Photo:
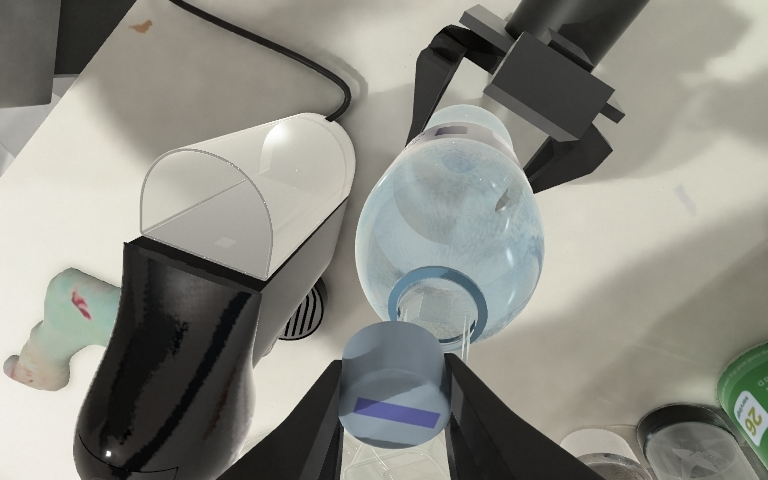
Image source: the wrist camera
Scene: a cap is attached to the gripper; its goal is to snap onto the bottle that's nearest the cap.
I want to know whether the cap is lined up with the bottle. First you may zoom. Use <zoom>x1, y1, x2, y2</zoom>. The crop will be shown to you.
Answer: <zoom>280, 220, 540, 480</zoom>
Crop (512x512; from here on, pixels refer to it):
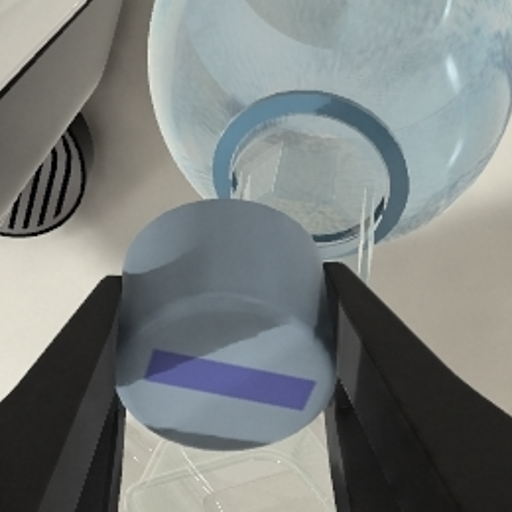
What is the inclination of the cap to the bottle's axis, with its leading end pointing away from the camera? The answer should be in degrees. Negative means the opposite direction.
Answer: -2
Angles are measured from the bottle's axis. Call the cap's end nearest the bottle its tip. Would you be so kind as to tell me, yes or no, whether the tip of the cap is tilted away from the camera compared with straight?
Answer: No
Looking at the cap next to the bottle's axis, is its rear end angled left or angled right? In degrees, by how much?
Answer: 12° right
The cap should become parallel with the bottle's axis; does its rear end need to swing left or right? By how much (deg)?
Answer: 12° left
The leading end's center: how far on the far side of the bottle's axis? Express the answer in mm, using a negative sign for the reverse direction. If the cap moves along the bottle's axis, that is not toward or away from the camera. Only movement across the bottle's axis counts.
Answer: 1.8
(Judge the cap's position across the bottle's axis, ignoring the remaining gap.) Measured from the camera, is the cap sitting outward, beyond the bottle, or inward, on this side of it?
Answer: Outward
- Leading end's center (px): (223, 278)
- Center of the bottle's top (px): (297, 253)
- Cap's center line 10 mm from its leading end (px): (224, 335)
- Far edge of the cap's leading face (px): (209, 349)
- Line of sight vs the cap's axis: 44°
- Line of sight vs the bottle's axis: 39°
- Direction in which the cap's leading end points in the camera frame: [0.01, -0.46, 0.89]
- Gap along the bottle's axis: 7.0 mm
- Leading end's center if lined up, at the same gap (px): (292, 285)
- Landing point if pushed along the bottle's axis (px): (231, 247)
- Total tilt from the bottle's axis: 12°
